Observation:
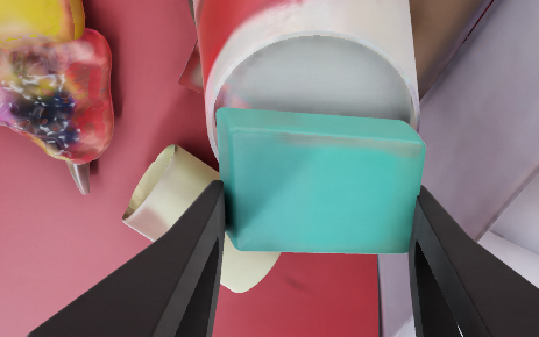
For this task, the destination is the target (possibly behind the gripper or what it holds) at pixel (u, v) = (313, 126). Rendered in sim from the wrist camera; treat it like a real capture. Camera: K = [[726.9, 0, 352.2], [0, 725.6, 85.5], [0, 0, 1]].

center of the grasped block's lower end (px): (312, 173)
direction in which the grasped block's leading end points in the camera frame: [-0.05, -0.55, 0.83]
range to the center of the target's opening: 18.1 cm
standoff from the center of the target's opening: 3.8 mm
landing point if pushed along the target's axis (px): (312, 164)
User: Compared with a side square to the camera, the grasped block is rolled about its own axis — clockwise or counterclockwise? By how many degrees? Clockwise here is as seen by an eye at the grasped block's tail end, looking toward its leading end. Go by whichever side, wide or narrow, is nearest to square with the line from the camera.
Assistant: 2 degrees clockwise
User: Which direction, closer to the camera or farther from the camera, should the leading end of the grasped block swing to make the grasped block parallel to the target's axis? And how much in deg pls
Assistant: 3 degrees farther
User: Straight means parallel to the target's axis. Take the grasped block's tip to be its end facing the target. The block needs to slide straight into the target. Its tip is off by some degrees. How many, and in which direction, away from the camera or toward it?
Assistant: 3 degrees, toward the camera.
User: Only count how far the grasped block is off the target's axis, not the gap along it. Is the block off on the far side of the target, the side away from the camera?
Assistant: Yes
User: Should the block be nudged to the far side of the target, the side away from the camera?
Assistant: No
